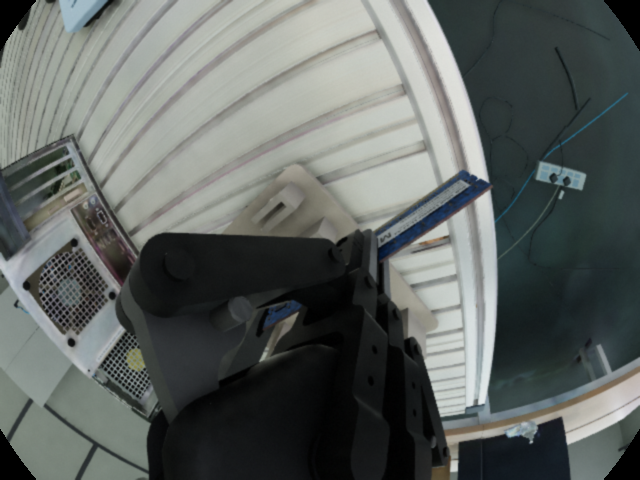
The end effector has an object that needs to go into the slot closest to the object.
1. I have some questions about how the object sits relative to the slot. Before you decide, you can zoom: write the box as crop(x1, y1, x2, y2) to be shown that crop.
crop(170, 150, 490, 470)
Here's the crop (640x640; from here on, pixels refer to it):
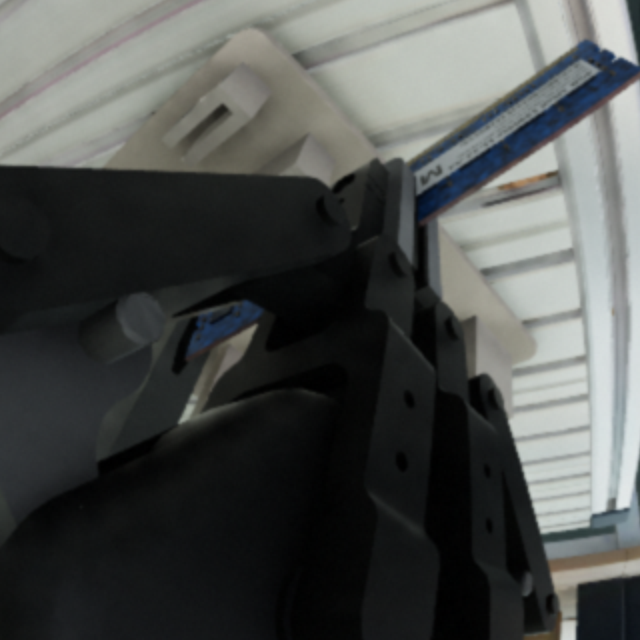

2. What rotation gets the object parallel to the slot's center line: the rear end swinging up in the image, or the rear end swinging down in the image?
down

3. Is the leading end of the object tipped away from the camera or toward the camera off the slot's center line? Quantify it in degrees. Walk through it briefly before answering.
Leading end at (198, 324)
50 mm back along its center line: (333, 242)
If it were straight, that would be at (323, 261)
The difference has a component of 21.1 px away from the camera
At about 2.2 px/mm, that's 21.1 / 2.2 = 9.6 mm
Its rear end leans asin(9.6 / 50) = 11° that way, so its leading end points toward the camera
Answer: toward, 11 degrees

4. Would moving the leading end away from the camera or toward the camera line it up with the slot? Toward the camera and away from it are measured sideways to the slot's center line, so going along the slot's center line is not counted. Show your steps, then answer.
Leading end at (198, 324), slot at (193, 334)
Gap along the axis ≈ 19.9 mm
Pushed straight in, it lands at (163, 340)
Its miss has a component of 29.7 px toward the camera
Scale that way ≈ 2.32 px/mm
Offset = 29.7 / 2.32 = 12.8 mm
Answer: away
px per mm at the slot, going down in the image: 2.9
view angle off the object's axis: 52 degrees
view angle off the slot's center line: 40 degrees
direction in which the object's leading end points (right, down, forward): [-0.77, 0.54, 0.34]
